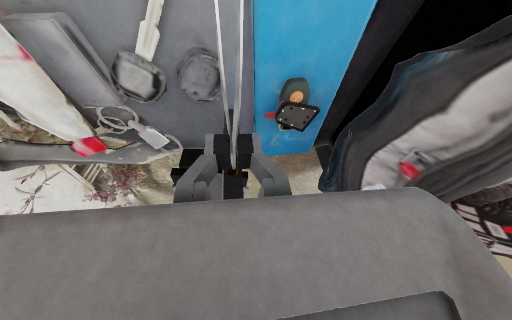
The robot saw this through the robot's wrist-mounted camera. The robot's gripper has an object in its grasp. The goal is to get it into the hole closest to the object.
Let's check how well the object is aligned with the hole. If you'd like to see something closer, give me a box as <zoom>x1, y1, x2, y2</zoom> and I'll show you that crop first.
<zoom>190, 110, 290, 210</zoom>
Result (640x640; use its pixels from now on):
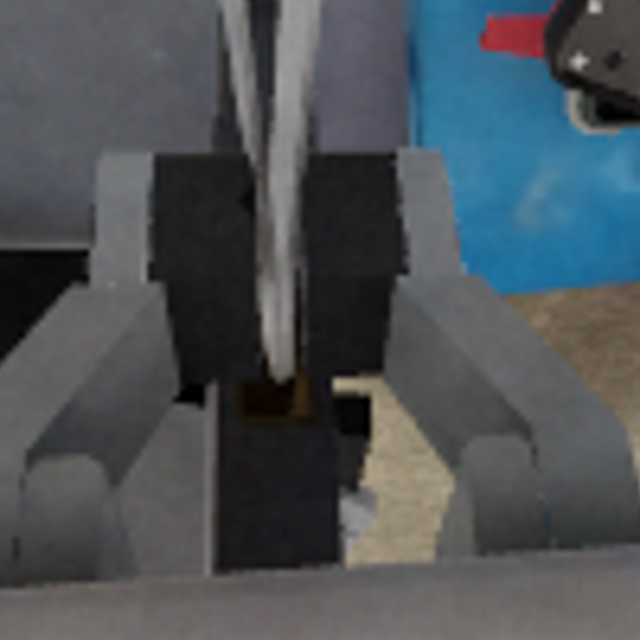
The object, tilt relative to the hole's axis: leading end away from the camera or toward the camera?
away
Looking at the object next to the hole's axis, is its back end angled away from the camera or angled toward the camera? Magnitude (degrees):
toward, 4.7°
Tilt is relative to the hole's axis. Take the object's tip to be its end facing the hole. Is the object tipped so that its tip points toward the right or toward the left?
Its tip points toward the right.
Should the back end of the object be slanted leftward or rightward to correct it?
It should be slanted rightward.
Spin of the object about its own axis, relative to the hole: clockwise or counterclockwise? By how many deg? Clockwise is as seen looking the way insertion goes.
Unclear from this view: somewhere between 3.0° clockwise and 25.0° counterclockwise. I'd look again from closer, or from another side.
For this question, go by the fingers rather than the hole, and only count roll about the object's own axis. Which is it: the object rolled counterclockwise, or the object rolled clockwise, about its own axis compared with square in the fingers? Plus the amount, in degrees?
Hard to tell from this view: probably between 11.0° clockwise and 18.0° counterclockwise. A closer look or another angle would help.
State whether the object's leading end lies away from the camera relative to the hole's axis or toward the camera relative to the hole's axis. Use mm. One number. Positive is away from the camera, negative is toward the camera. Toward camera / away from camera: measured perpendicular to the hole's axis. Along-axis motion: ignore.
-0.2
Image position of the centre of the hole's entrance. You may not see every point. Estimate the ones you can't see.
(275, 370)
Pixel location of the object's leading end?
(277, 364)
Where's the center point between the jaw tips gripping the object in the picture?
(275, 181)
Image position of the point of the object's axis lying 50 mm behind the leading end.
(268, 81)
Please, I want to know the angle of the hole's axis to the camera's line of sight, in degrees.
34.1°
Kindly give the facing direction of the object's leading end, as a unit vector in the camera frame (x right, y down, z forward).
[-0.10, 0.54, 0.84]
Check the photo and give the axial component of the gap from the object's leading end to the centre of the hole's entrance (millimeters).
1.7 mm
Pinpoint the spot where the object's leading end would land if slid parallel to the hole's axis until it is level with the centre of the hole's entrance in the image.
(276, 371)
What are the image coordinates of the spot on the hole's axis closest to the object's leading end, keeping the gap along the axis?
(276, 363)
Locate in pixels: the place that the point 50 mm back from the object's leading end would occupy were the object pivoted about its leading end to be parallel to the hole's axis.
(324, 58)
